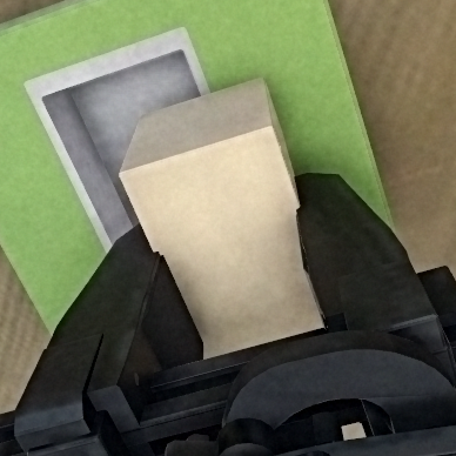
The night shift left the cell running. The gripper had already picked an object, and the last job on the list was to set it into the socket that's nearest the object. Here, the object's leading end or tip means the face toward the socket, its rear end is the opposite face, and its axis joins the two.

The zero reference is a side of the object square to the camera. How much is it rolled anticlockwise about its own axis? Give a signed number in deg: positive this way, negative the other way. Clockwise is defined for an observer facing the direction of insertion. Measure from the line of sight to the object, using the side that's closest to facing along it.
16.4

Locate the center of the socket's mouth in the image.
(166,200)

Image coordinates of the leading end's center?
(244,211)

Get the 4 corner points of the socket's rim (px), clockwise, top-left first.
(40,97), (182,48), (277,292), (152,327)

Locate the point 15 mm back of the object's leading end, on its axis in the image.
(245,246)

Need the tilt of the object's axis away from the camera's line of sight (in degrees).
30.1°

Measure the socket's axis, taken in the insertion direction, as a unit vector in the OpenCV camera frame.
[0.01, -0.33, 0.94]

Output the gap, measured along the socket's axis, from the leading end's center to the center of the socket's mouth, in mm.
1.3 mm

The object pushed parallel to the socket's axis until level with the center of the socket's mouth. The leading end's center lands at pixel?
(244,209)

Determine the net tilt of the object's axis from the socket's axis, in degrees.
0.9°
